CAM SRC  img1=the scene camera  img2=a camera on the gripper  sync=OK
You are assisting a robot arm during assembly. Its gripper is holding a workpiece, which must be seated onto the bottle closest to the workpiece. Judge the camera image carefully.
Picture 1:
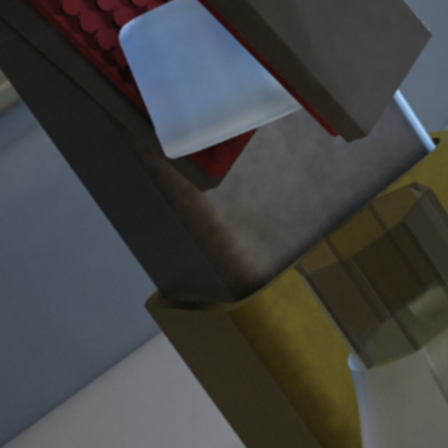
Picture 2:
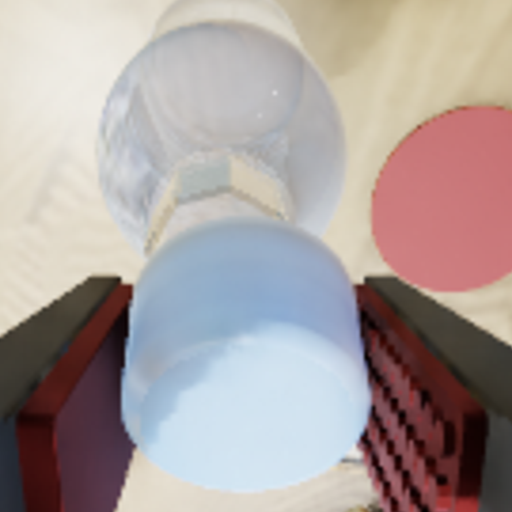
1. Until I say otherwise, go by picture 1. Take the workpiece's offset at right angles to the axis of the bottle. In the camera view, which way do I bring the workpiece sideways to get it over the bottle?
To the right
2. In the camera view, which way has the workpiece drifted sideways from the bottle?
To the left
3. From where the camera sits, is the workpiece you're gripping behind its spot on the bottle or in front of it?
Behind
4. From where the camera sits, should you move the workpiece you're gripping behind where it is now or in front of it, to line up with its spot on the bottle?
In front
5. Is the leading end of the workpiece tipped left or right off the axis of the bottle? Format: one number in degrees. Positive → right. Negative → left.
-11
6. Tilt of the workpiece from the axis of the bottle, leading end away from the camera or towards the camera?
Towards
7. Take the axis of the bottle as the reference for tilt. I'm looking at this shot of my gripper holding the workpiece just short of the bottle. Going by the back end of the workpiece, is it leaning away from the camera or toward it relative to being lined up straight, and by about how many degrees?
Away from the camera, 8°
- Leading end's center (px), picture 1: (261, 123)
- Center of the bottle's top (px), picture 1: (361, 228)
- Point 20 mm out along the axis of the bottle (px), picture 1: (293, 126)
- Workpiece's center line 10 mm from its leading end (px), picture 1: (236, 65)
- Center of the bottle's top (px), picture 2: (220, 260)
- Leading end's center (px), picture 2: (243, 307)
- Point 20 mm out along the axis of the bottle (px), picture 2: (219, 312)
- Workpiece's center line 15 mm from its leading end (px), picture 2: (245, 381)
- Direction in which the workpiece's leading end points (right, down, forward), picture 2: [-0.02, -0.73, 0.68]
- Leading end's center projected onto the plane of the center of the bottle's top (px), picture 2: (241, 248)
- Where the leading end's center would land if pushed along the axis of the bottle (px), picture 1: (340, 239)
